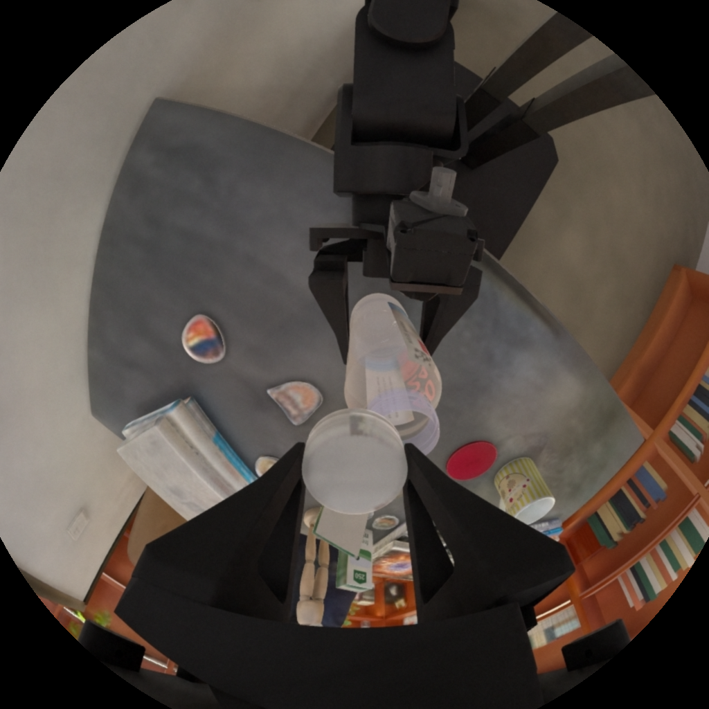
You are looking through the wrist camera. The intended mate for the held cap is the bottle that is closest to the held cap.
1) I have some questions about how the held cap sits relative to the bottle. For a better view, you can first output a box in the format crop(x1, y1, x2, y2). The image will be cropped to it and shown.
crop(250, 350, 500, 600)
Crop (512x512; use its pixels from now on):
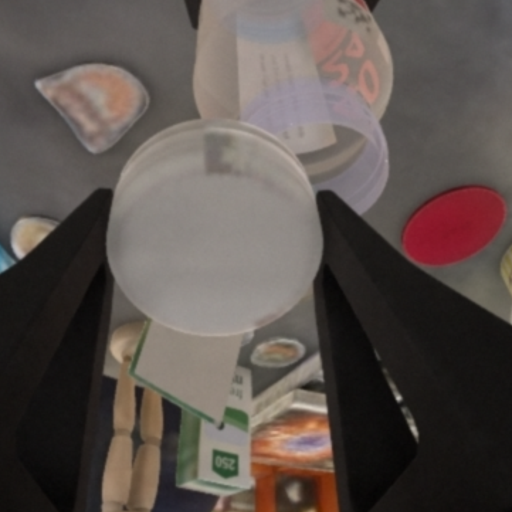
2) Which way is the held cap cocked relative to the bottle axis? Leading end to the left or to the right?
Left
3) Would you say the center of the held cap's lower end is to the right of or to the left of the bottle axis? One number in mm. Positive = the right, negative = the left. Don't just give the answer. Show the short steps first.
Leading end at (213, 209), bottle at (314, 182)
Gap along the axis ≈ 8.0 mm
Pushed straight on, it lands at (214, 184)
Its miss has a component of 99.6 px to the left
Scale that way ≈ 4.49 px/mm
Offset = 99.6 / 4.49 = 22.2 mm
Answer: -22.2
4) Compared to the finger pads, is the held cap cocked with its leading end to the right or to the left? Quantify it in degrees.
0°
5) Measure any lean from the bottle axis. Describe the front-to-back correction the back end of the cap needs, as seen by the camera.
Leaning away from the camera
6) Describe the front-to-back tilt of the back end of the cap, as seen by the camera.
Leaning toward the camera
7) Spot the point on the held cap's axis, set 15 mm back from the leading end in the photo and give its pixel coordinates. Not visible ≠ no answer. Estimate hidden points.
(214, 244)
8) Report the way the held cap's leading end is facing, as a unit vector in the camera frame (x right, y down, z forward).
[-0.01, -0.11, 0.99]
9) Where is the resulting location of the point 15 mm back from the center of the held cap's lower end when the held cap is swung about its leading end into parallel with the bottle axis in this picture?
(212, 262)
